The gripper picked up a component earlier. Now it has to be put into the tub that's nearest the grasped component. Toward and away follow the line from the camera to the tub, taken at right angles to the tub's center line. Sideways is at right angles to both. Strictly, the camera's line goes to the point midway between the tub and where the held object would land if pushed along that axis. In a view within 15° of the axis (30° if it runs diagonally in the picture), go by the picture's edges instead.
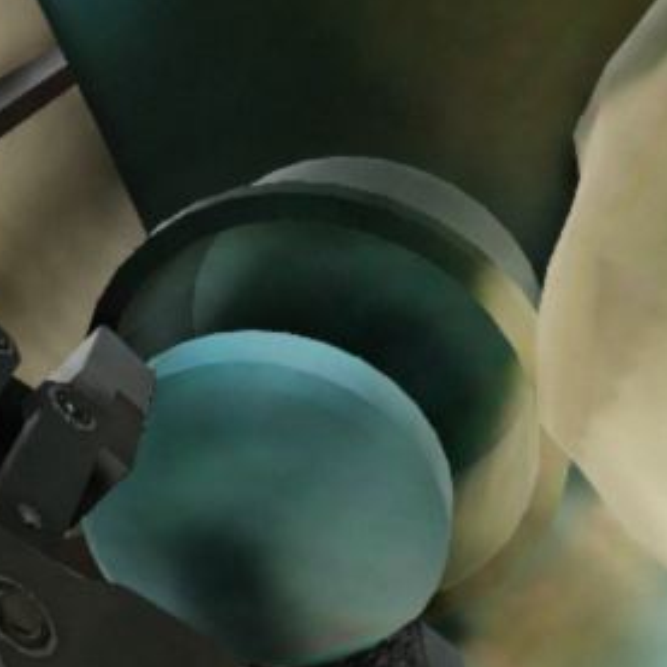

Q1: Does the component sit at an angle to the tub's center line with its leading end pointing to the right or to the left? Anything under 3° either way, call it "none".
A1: left
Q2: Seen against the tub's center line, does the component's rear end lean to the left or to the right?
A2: right
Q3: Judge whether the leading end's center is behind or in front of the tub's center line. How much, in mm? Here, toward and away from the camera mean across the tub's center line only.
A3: 9.8 mm in front
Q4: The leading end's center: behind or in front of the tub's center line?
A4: in front
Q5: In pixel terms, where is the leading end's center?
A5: (274, 480)
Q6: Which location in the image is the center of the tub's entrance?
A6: (315, 426)
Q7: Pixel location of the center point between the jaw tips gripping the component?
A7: (237, 533)
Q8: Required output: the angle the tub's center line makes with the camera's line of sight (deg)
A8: 35
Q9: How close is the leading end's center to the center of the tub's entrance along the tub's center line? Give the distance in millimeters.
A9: 28.5 mm
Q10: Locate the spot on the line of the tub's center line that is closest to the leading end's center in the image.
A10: (257, 541)
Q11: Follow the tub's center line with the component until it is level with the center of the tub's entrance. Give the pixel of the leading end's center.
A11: (331, 369)
